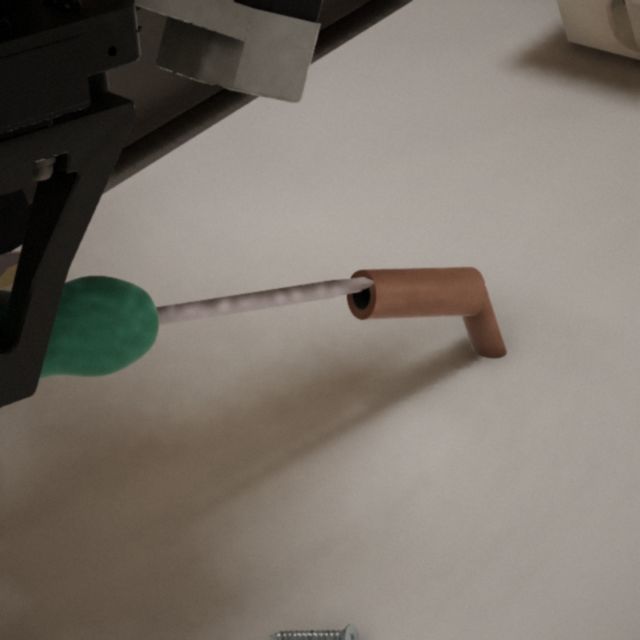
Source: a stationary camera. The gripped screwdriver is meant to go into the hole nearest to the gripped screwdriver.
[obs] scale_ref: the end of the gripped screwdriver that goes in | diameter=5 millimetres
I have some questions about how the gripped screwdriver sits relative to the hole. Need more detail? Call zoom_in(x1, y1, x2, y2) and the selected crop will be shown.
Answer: zoom_in(270, 180, 450, 360)
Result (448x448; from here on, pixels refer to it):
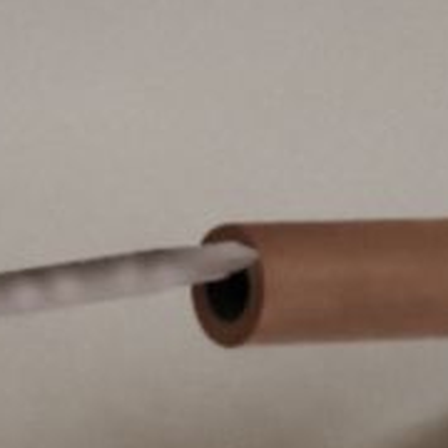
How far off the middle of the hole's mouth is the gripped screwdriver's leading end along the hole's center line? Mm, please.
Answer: 2.0 mm
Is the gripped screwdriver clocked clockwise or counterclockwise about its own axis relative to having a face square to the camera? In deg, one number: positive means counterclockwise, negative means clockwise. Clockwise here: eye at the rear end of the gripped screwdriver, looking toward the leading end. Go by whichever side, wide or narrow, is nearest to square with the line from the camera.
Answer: 11
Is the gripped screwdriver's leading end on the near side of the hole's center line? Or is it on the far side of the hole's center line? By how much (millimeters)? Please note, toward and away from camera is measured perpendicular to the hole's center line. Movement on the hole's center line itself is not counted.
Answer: 8.3 mm to the near side
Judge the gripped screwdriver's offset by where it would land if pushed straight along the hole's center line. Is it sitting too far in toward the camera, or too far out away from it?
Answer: Too far in toward the camera
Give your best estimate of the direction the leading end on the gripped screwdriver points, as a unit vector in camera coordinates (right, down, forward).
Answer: [0.81, -0.14, 0.57]
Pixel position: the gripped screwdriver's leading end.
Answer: [256, 255]
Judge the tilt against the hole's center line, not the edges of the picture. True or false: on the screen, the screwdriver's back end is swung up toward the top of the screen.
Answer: False
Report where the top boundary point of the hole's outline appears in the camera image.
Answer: [226, 250]
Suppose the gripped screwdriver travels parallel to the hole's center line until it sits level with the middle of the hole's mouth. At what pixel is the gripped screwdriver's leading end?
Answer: [270, 255]
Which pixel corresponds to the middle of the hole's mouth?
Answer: [227, 286]
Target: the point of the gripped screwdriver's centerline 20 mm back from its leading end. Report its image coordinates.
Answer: [112, 278]
